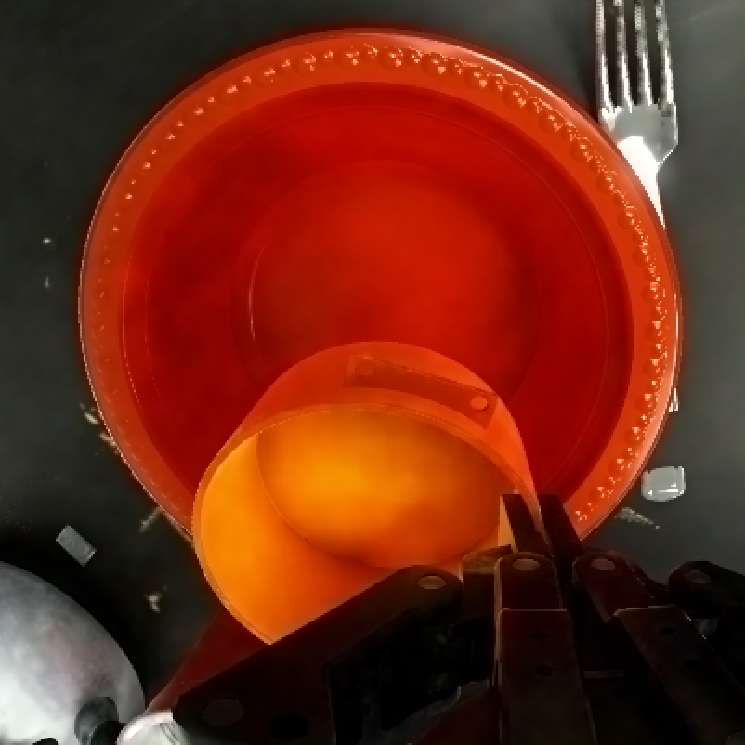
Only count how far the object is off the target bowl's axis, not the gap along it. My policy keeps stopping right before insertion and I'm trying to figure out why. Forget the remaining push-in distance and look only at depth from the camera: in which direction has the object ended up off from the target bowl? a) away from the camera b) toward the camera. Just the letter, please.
a
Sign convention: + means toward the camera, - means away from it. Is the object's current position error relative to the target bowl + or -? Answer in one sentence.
The error is -.
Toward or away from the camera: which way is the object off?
Away from the camera
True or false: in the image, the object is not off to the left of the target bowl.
True
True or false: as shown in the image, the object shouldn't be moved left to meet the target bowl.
False
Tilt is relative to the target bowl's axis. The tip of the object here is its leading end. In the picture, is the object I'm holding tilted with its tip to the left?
Yes
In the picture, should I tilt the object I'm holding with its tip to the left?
No
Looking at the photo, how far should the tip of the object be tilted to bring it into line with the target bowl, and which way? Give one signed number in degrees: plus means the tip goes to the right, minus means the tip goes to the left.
2°
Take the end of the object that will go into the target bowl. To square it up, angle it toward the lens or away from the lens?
Away from the lens
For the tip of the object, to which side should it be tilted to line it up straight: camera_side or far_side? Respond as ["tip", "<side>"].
["tip", "far_side"]
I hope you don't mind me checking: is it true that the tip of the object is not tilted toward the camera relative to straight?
No
